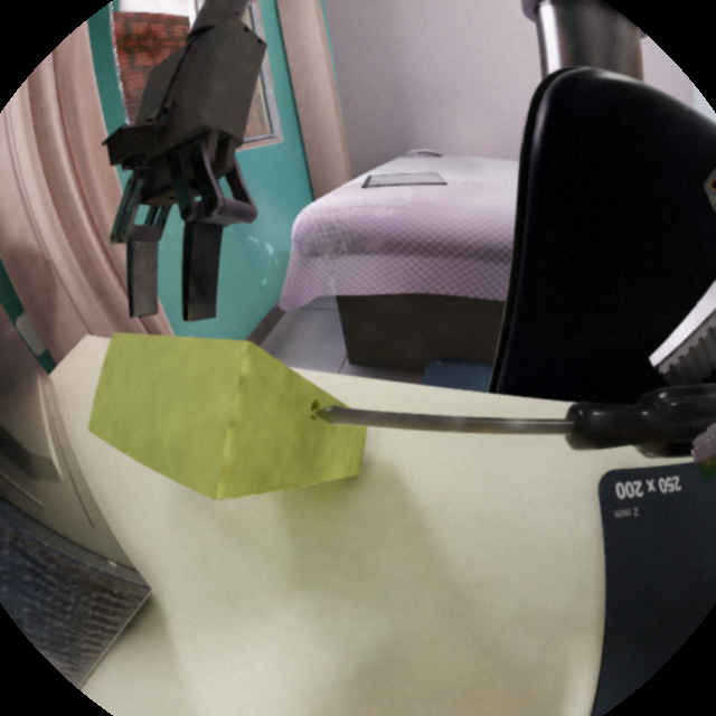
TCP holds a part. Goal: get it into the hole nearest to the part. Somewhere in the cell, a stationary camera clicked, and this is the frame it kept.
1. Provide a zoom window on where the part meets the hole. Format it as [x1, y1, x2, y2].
[230, 310, 420, 500]
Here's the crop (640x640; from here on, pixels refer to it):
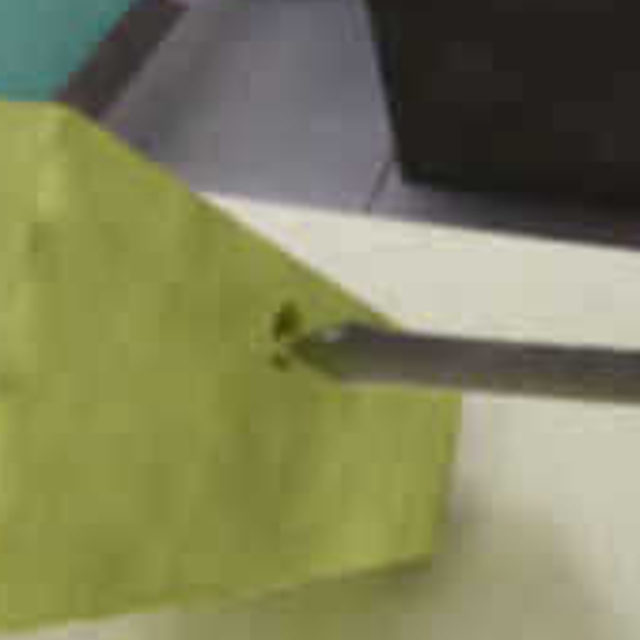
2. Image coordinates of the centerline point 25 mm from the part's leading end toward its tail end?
x=616, y=376
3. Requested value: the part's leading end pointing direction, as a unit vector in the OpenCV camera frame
[-0.98, -0.05, 0.20]
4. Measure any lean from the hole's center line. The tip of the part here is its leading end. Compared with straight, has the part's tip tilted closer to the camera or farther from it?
Closer to the camera.
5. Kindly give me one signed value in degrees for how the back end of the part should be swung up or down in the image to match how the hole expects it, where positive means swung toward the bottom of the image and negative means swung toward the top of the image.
+3°
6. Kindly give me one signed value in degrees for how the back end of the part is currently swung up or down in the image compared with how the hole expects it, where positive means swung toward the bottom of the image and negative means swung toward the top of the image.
-3°
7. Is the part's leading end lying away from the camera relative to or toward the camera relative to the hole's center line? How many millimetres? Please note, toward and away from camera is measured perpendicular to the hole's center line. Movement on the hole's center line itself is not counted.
Toward, 10.2 mm
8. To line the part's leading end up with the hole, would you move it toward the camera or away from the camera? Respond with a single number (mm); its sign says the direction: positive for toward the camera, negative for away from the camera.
-10.2
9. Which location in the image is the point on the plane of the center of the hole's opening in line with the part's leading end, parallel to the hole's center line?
x=230, y=339
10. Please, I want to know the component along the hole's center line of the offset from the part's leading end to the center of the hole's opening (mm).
1.9 mm
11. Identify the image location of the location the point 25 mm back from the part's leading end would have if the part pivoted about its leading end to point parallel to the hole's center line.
x=613, y=392
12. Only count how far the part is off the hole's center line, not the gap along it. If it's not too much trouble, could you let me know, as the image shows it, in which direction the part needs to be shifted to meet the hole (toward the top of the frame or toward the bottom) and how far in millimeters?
Toward the top of the frame, 0.8 mm
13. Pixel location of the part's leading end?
x=254, y=343
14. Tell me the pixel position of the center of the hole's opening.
x=286, y=336
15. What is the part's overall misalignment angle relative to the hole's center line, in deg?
4 degrees
